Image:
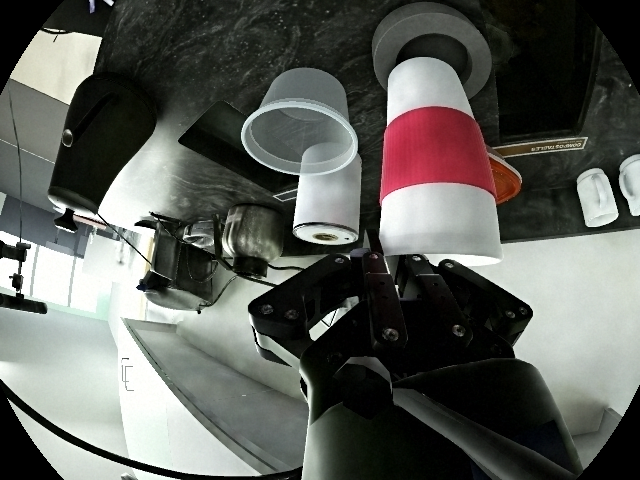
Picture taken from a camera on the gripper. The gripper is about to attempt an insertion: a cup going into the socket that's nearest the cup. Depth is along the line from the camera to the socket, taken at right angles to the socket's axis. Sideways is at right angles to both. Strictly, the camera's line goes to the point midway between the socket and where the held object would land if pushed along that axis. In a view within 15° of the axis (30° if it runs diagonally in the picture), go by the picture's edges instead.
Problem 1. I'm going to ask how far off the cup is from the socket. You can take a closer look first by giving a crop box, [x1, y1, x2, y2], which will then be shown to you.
[250, 0, 610, 360]
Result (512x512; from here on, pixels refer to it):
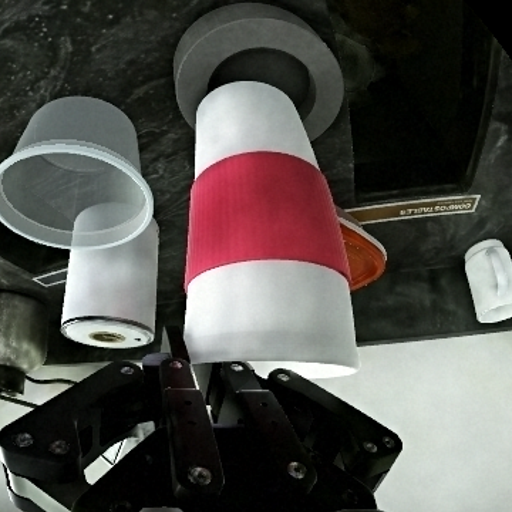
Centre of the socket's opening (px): (262, 95)
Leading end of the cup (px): (247, 119)
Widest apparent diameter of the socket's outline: 109 px
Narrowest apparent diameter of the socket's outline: 88 px
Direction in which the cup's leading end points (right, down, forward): [0.09, -0.98, 0.16]
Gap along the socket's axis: 4 mm
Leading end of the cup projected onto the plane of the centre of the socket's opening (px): (246, 115)
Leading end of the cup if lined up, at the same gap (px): (264, 98)

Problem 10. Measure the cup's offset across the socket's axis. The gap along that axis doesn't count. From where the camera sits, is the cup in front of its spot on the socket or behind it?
behind

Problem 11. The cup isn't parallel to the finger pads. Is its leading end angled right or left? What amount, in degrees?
1 deg right

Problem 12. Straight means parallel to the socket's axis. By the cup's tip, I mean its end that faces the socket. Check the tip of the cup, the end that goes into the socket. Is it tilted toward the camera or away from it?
Toward the camera

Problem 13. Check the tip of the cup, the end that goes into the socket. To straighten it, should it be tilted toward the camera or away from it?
Away from it
